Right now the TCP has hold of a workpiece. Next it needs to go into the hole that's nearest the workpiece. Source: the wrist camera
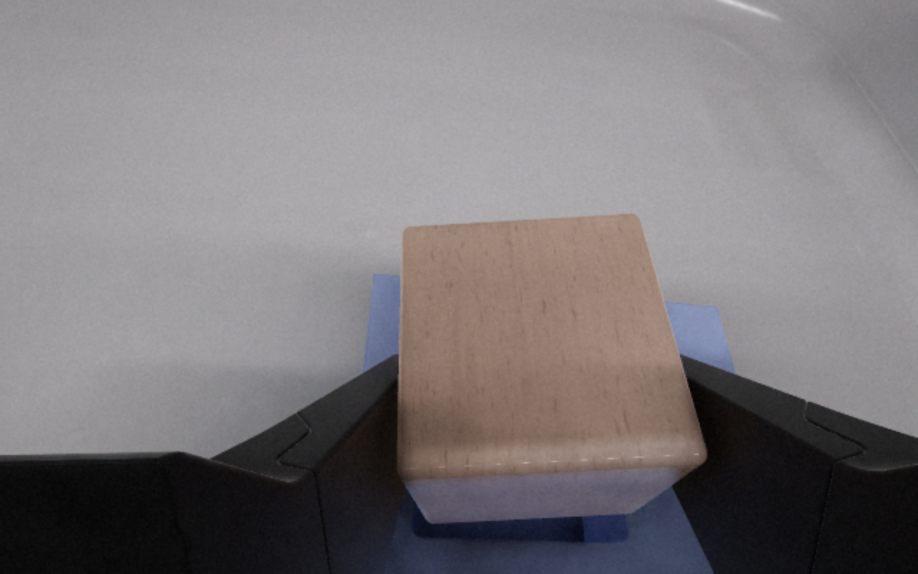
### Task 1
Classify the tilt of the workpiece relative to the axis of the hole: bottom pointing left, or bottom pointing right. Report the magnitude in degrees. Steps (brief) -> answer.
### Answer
Bottom at x=519, y=414
30 mm back along its center line: x=528, y=362
If it were straight, that would be at x=561, y=366
The difference has a component of 32.3 px left
At about 5.12 px/mm, that's 32.3 / 5.12 = 6.3 mm
Its rear end leans asin(6.3 / 30) = 12° that way, so its bottom points right
So: 12° right
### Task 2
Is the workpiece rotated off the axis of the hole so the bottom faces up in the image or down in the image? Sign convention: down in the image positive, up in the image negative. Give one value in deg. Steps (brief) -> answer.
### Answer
Bottom at x=519, y=414
30 mm back along its center line: x=528, y=362
If it were straight, that would be at x=561, y=366
The difference has a component of 2.8 px up in the image
At about 4.98 px/mm, that's 2.8 / 4.98 = 0.6 mm
Its rear end leans asin(0.6 / 30) = 1° that way, so its bottom points down in the image
So: 1
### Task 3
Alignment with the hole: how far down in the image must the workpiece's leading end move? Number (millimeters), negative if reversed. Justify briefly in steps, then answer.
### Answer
Bottom at x=519, y=414, hole at x=518, y=426
Gap along the axis ≈ 6.9 mm
Pushed straight in, it lands at x=512, y=422
Its miss has a component of 2.8 px up in the image
Scale that way ≈ 4.02 px/mm
Offset = 2.8 / 4.02 = 0.7 mm
So: 0.7
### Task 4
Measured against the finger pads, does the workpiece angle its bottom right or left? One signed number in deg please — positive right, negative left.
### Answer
0
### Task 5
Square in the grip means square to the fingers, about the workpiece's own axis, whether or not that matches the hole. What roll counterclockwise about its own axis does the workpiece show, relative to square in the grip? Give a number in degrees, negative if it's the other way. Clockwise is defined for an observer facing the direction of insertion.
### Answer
2
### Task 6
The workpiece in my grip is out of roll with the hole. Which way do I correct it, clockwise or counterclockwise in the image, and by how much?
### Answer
Clockwise, by 3°.
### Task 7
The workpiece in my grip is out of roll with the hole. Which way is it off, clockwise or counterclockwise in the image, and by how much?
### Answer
Counterclockwise, by 3°.
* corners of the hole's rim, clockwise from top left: x=422, y=324, x=601, y=339, x=629, y=543, x=411, y=537
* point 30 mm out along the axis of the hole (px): x=557, y=383
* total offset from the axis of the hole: 1.7 mm
